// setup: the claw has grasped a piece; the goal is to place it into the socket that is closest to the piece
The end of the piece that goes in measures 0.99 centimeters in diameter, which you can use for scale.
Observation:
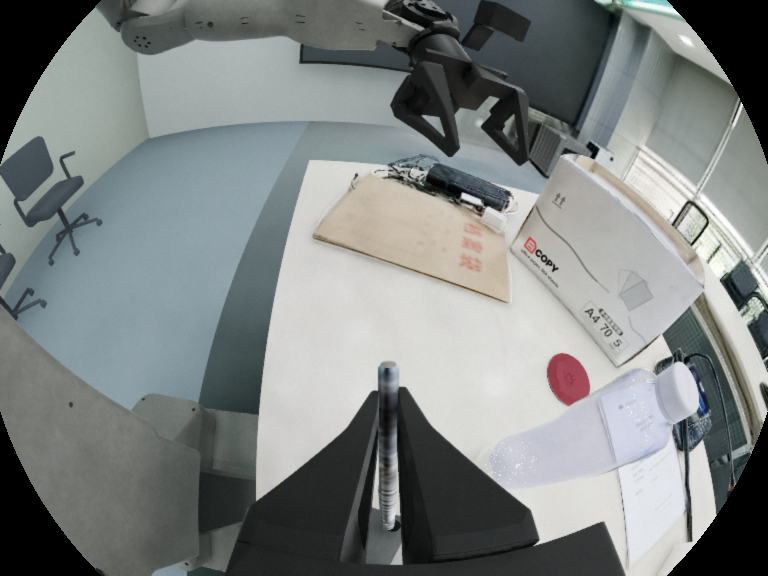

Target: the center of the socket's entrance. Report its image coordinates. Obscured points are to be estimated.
(392, 525)

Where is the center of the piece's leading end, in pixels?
(387, 525)

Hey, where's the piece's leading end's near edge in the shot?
(387, 531)

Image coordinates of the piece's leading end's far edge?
(387, 520)

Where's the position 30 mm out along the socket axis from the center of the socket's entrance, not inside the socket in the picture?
(392, 503)

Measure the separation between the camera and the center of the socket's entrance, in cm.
21.4 cm

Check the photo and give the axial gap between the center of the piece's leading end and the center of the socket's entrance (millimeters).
9 mm

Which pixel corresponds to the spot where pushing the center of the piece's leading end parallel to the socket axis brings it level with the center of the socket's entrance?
(387, 531)

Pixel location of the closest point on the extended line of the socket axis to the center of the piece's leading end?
(392, 519)

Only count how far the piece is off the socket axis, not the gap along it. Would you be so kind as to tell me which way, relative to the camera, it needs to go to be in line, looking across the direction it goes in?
Away from the camera

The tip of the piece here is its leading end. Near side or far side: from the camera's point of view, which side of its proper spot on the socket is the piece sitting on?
Near side

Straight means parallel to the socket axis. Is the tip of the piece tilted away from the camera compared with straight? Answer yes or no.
yes

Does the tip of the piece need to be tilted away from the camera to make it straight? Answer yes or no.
no

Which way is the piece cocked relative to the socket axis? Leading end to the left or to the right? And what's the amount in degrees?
left, 2°

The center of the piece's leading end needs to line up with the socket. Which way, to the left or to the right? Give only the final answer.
right

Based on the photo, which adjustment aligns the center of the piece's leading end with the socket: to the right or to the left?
right
